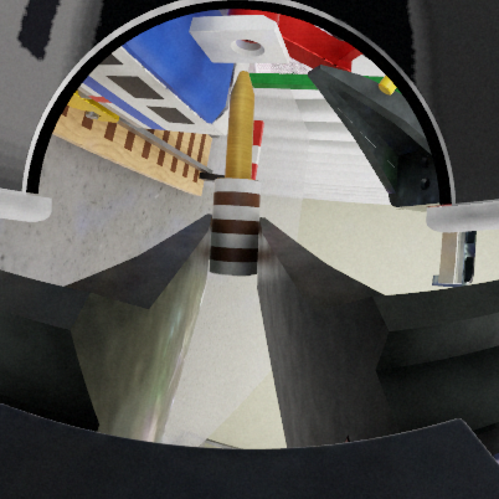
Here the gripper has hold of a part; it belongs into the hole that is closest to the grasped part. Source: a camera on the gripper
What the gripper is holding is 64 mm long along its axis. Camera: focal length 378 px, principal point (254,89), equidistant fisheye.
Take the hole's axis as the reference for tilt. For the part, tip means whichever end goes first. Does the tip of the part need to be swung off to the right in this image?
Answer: Yes.

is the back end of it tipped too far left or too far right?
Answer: right

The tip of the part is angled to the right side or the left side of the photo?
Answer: It is angled to the left side.

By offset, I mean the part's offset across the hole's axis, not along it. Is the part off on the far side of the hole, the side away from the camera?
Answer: Yes
